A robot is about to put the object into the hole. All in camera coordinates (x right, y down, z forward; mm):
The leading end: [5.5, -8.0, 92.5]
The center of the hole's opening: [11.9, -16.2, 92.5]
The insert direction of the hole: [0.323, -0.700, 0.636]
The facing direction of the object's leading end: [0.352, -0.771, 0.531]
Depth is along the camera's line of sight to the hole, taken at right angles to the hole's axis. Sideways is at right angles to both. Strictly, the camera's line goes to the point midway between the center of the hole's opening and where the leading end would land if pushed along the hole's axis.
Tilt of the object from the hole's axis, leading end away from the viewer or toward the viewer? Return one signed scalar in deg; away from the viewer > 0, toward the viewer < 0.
-7
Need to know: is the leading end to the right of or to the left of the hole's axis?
left
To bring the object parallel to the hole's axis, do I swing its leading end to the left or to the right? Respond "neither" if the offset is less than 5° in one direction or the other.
neither
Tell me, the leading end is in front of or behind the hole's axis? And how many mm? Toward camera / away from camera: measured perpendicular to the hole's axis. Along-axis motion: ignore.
behind, 6.3 mm
